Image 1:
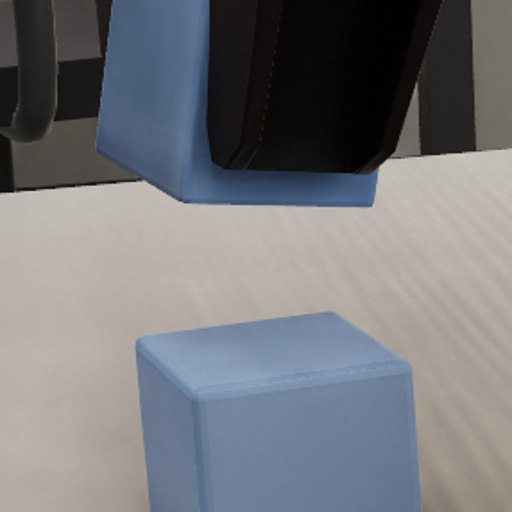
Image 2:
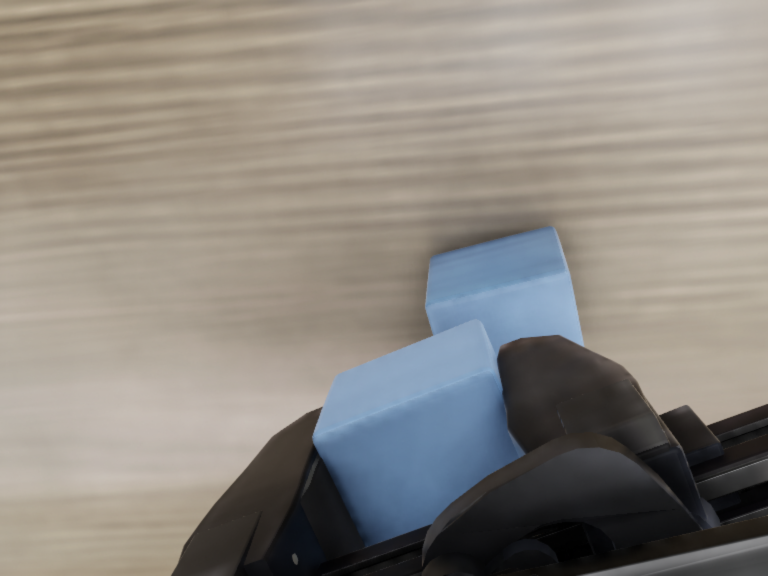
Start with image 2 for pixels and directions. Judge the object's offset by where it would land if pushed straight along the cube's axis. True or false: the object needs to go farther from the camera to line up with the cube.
False

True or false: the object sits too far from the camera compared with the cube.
True

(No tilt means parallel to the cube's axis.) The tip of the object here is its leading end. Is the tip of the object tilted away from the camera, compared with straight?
Yes

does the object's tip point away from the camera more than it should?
yes

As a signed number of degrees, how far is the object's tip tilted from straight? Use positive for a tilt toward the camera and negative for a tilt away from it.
-11°

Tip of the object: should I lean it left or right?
Right.

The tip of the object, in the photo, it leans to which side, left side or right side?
left

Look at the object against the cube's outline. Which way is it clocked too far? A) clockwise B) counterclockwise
B

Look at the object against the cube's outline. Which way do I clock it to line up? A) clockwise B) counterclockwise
A

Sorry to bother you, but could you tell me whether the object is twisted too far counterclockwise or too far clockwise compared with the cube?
Counterclockwise

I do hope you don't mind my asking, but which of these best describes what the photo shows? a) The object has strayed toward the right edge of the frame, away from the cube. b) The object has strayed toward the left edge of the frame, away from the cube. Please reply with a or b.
b
